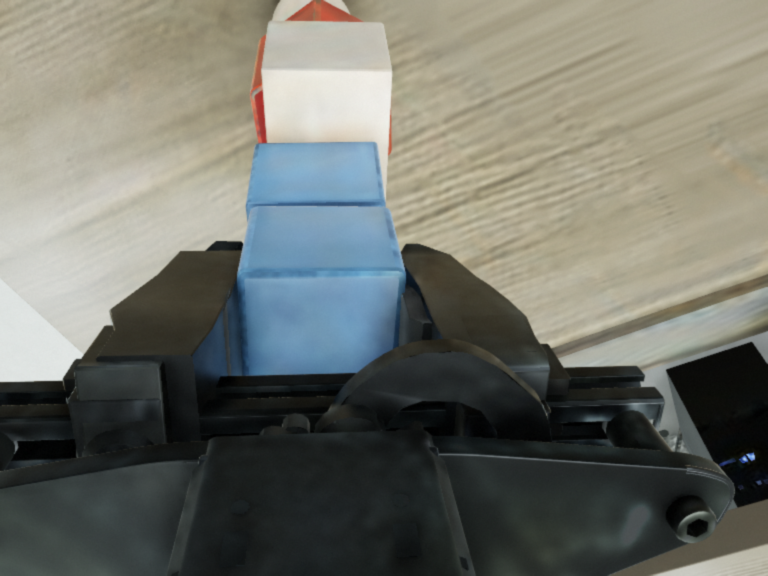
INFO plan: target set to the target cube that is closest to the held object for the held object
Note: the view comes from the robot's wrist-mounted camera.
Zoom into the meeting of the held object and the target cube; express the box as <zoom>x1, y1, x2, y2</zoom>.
<zoom>170, 130, 470, 430</zoom>
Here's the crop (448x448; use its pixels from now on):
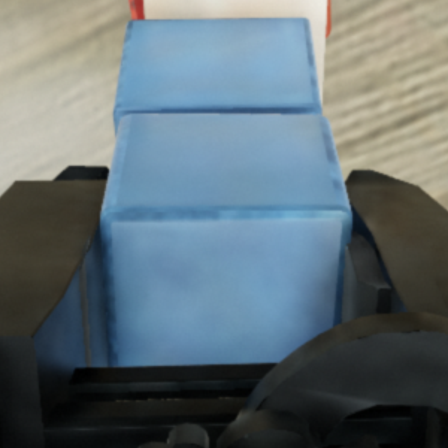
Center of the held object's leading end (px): (224, 208)
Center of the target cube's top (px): (221, 192)
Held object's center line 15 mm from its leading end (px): (225, 261)
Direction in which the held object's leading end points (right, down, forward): [-0.09, -0.50, 0.86]
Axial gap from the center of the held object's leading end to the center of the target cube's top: 5 mm
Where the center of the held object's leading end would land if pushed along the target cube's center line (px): (224, 188)
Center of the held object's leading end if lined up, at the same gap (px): (221, 213)

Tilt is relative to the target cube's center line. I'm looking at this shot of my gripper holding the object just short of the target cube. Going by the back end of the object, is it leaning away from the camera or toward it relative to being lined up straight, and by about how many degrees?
Toward the camera, 11°

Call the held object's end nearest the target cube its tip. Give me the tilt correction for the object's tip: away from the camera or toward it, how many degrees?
Toward the camera, 11°

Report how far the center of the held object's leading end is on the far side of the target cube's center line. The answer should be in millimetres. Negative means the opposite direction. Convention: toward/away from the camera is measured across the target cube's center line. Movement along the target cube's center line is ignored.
-1

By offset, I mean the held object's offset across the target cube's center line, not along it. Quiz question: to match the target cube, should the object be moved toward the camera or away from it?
Away from it

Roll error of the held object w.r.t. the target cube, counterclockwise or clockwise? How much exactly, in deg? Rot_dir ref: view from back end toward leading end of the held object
3° clockwise

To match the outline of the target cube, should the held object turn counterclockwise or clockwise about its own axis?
Counterclockwise

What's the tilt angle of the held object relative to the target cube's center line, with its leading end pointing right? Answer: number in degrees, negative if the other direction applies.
0

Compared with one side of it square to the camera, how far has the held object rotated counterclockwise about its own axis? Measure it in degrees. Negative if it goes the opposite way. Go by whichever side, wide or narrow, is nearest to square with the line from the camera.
-1
